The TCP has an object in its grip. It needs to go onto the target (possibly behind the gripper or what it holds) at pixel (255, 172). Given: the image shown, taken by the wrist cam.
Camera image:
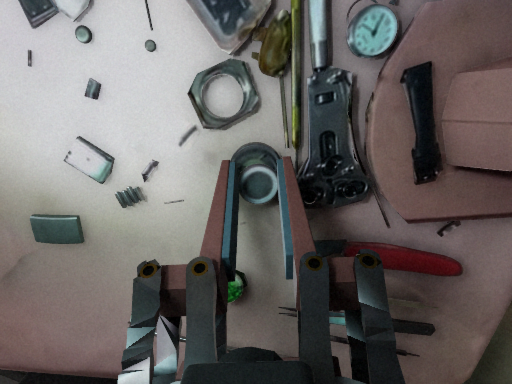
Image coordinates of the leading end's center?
(258, 183)

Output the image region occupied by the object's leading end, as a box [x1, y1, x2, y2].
[237, 163, 279, 203]

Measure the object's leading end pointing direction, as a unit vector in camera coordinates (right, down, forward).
[0.02, -0.29, 0.96]

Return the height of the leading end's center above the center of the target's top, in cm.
0.7 cm

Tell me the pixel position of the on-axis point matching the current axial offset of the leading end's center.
(255, 175)

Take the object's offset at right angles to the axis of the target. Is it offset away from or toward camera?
Away

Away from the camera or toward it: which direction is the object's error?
Away from the camera.

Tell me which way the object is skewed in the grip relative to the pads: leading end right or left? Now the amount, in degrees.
Can't tell exactly from this view: probably between 25° left and 20° right. A closer look or another angle would help.
